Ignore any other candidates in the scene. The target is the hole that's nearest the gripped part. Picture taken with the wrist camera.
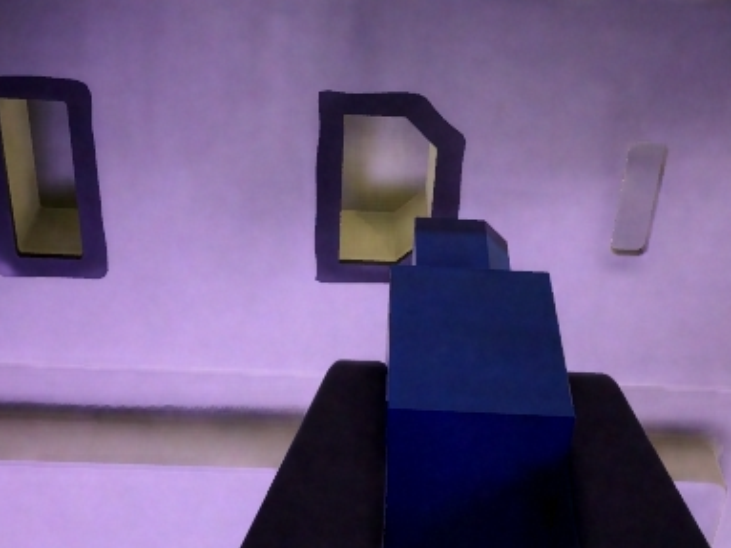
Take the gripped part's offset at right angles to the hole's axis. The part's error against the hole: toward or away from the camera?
Toward
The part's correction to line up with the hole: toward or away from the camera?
Away
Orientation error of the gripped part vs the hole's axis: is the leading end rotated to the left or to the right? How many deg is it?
1° right
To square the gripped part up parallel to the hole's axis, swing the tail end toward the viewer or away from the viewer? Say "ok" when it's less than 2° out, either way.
ok
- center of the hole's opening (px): [387, 194]
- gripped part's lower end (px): [454, 297]
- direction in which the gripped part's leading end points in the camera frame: [0.01, -0.57, 0.82]
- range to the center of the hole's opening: 12.5 cm
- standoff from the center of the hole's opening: 25 mm
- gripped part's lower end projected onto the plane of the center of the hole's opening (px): [440, 160]
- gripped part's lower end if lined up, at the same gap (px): [390, 335]
